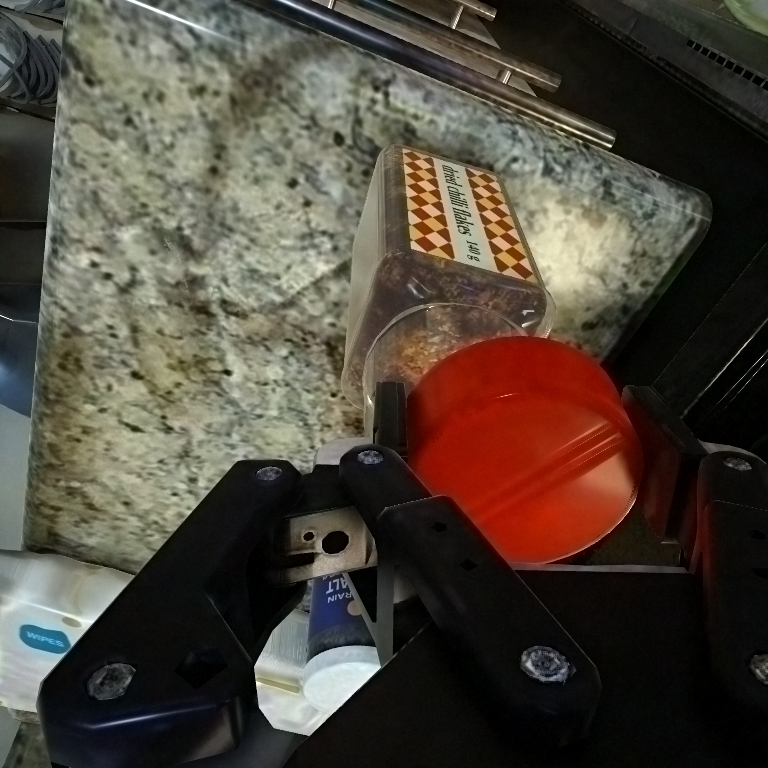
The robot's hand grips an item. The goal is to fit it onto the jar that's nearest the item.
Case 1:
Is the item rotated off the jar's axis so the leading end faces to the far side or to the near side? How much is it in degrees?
far side, 5°
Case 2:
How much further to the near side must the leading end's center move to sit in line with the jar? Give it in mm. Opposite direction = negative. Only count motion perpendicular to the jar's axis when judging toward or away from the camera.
-3.9
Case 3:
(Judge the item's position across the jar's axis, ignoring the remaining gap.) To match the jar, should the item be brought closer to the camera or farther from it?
Farther
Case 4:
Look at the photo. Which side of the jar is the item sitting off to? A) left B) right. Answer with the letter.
B
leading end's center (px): (508, 432)
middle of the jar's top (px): (454, 423)
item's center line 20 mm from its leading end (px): (521, 483)
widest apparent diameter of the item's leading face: 225 px
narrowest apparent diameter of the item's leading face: 174 px
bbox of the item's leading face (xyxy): [397, 335, 620, 512]
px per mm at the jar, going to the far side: 2.7
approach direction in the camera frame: [-0.02, -0.61, 0.79]
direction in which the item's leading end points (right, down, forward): [0.01, -0.54, 0.84]
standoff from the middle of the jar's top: 11.3 mm
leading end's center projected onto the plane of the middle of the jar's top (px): (501, 404)
